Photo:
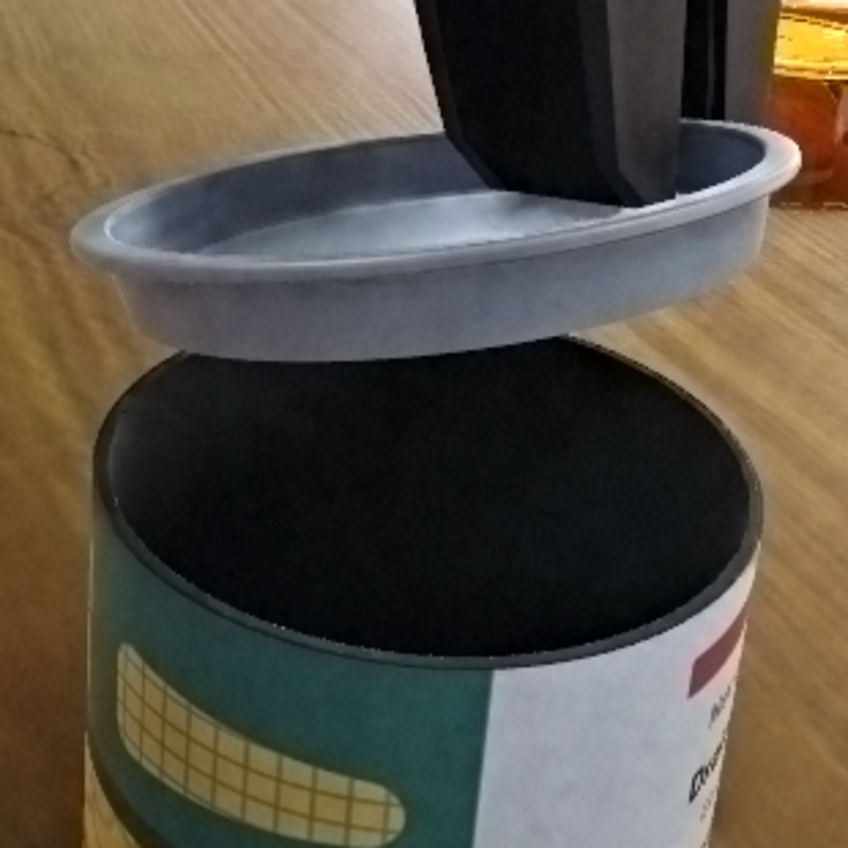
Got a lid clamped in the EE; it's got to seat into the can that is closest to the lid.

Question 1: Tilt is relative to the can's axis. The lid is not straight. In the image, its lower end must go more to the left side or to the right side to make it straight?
left
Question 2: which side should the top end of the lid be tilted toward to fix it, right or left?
right
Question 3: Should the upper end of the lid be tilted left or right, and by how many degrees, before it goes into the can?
Right, 12 degrees
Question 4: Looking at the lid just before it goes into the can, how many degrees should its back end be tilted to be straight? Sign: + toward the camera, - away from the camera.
+10°
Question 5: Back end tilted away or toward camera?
away
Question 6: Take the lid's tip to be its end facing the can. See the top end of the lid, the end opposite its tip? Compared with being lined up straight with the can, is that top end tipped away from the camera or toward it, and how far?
Away from the camera, 10 degrees.
